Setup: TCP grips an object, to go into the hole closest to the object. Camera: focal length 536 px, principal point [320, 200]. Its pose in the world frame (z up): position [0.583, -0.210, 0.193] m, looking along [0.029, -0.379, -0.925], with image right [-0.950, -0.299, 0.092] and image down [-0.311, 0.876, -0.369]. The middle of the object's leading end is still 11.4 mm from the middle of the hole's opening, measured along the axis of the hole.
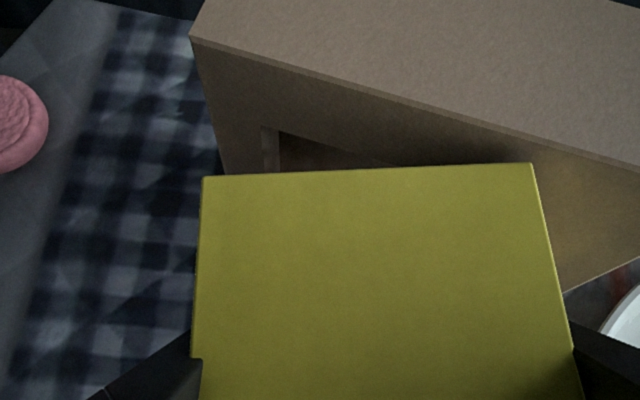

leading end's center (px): [360, 229]
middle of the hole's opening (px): [372, 215]
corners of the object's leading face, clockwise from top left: [200, 174], [532, 159], [462, 264], [250, 273]
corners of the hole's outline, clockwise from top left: [260, 124], [529, 206], [449, 278], [269, 221]
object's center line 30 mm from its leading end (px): [369, 367]
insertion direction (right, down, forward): [0.30, -0.88, 0.38]
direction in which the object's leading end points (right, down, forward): [-0.03, -0.91, 0.42]
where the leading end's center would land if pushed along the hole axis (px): [373, 186]
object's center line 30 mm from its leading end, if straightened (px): [320, 361]

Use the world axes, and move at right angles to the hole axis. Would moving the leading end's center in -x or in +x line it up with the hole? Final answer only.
-x

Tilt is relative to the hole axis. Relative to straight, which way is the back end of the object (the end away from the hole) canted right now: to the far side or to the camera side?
Camera side

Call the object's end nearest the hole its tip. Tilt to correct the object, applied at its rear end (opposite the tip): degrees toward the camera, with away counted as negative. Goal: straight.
-2°

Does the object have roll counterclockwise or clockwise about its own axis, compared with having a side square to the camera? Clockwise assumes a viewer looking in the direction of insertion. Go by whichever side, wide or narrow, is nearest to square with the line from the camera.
clockwise

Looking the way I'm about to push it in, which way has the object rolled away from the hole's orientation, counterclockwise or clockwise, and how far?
Counterclockwise, 5°.

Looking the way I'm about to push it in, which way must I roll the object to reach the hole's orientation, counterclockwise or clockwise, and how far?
Clockwise, 5°.

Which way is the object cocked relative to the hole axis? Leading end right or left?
left

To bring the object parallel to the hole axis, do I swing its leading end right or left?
right

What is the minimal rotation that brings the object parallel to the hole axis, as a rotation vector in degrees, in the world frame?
[-3, 0, -19]

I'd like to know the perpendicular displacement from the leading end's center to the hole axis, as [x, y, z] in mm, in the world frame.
[-3.1, 0.0, -17.3]

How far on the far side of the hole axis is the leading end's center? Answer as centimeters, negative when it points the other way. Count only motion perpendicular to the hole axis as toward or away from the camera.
-1.75

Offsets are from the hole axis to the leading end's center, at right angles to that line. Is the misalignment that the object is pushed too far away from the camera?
No

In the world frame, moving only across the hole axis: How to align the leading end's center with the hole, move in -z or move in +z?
-z
